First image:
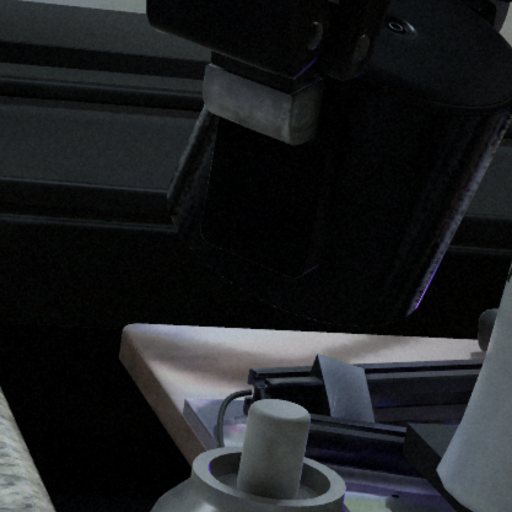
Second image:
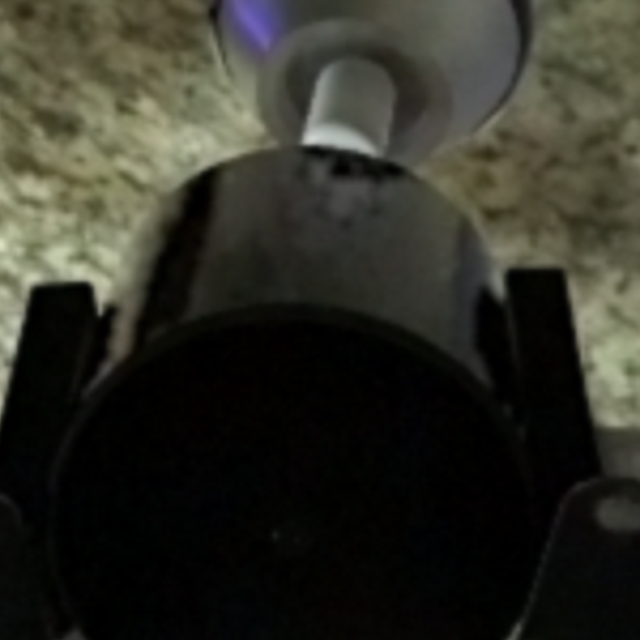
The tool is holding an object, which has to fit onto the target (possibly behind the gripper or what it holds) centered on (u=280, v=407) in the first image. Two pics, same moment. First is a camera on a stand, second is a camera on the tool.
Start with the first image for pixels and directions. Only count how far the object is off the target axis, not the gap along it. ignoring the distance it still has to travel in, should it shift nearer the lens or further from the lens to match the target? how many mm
nearer the lens, 1.1 mm
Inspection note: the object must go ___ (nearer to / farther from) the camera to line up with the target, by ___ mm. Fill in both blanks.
Nearer to, 1.1 mm
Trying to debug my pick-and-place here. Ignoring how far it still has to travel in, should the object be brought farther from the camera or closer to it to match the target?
Closer
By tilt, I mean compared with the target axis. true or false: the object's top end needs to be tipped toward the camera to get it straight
false
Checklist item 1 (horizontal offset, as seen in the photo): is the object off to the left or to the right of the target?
Left
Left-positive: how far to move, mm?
-2.3 mm
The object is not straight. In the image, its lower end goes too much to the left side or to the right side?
left
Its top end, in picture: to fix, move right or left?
left
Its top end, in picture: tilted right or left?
right
